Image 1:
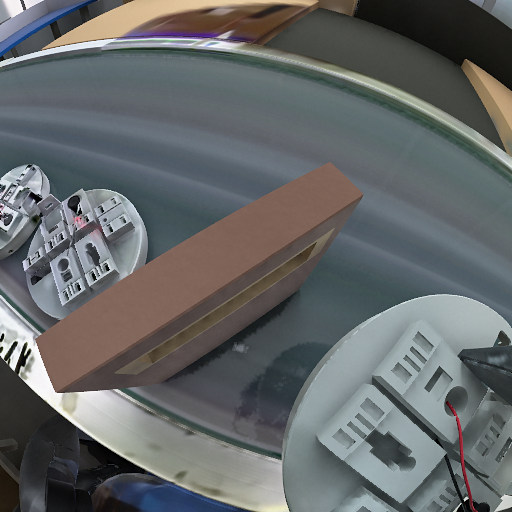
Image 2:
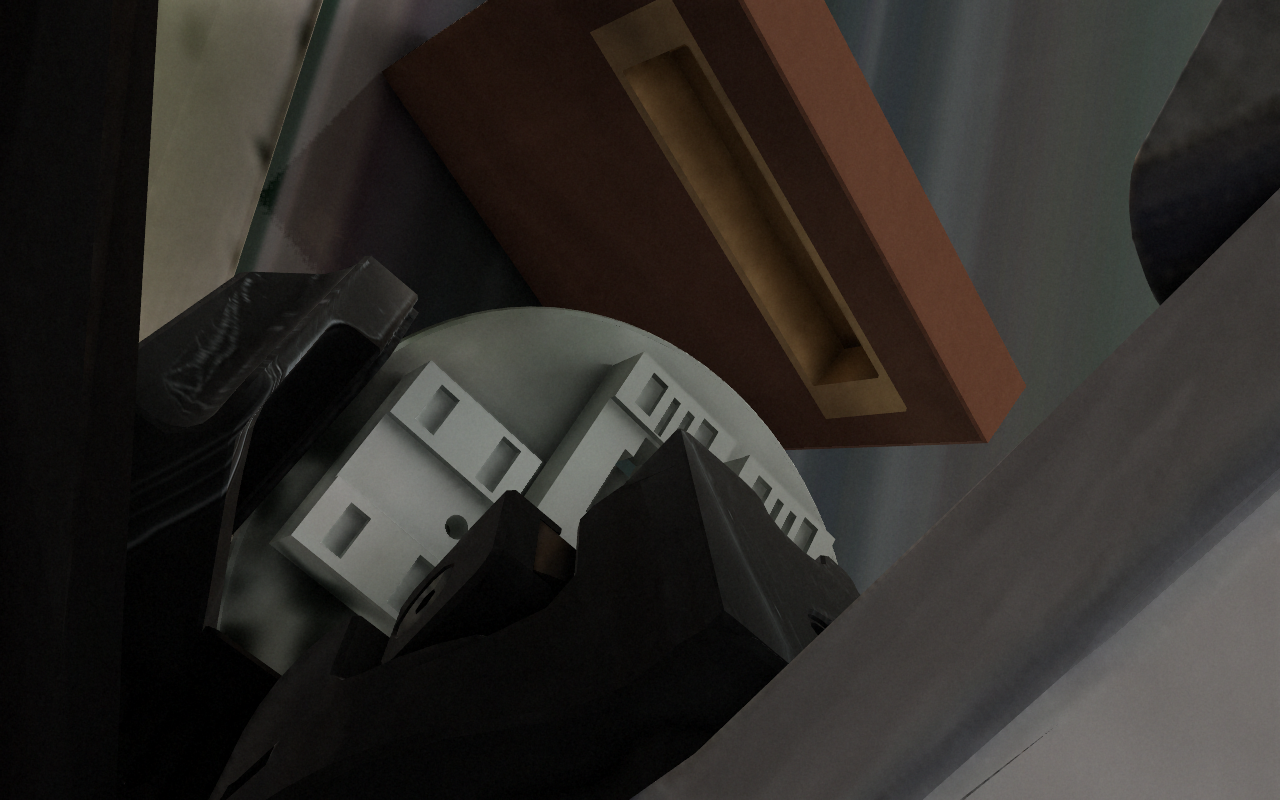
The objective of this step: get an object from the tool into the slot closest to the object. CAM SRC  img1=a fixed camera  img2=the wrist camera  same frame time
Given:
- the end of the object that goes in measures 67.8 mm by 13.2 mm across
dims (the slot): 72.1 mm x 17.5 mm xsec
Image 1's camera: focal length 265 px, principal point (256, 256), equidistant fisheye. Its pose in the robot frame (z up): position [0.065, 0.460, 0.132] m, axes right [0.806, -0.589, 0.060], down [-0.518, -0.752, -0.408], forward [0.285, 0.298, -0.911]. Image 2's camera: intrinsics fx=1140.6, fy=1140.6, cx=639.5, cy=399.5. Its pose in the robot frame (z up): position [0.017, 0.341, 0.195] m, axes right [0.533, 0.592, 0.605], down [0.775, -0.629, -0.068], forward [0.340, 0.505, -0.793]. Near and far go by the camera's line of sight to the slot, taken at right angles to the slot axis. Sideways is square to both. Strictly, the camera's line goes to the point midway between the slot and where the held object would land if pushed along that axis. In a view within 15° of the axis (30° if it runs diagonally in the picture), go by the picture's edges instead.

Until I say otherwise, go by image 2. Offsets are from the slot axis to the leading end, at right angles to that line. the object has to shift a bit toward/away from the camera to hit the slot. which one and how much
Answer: toward, 2.3 mm
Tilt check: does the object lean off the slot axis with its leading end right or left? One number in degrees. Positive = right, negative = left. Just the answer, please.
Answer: -9
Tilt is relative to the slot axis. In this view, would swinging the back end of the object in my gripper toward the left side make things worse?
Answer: No
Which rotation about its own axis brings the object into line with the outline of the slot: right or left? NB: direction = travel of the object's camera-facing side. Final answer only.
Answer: right
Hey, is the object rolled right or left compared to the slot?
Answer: left
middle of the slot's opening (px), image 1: (233, 305)
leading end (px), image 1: (331, 350)
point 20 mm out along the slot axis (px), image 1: (268, 353)
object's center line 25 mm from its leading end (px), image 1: (383, 398)
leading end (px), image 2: (719, 404)
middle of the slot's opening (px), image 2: (755, 229)
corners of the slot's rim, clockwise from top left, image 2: (622, 71), (685, 40), (881, 379), (813, 386)
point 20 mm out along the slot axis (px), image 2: (693, 292)
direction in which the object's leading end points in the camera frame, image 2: [0.46, -0.72, 0.52]
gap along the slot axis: 31.8 mm
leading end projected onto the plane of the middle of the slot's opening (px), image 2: (815, 296)
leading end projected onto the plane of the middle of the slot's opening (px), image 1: (272, 275)
